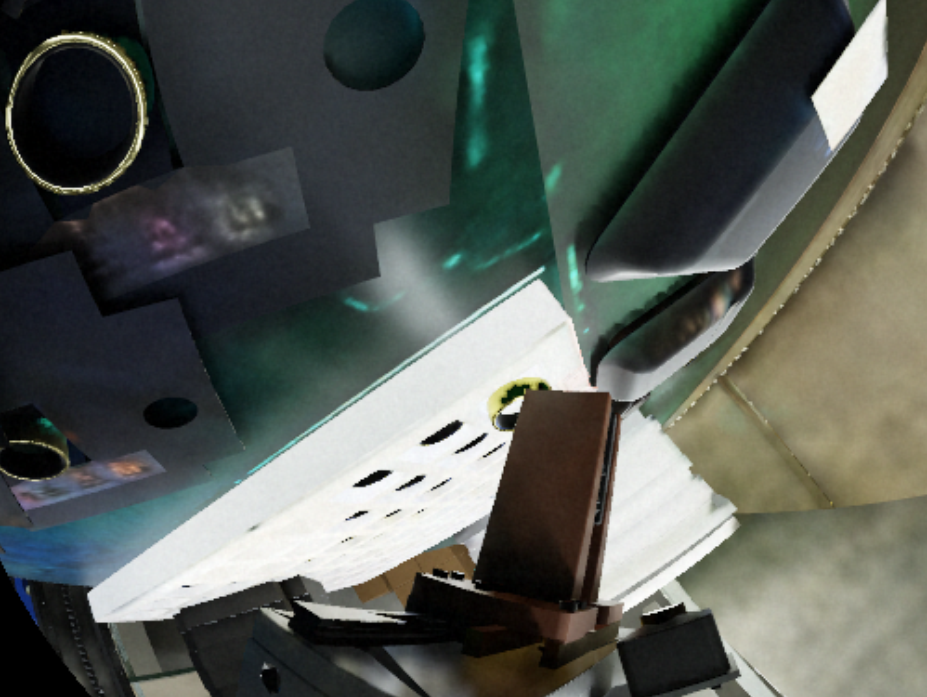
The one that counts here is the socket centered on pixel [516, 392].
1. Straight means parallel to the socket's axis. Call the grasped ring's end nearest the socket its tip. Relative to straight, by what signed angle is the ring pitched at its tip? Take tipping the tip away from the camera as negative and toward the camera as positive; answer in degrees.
-14°
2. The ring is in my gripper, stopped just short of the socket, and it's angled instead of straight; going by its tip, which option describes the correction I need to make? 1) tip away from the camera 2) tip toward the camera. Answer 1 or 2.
2
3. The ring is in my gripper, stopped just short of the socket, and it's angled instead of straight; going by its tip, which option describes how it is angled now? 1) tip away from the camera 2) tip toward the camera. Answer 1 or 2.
1
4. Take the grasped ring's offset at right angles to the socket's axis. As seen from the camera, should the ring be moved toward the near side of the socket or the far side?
far
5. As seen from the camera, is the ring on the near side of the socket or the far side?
near
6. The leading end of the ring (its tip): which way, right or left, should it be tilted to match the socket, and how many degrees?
Left, 9°
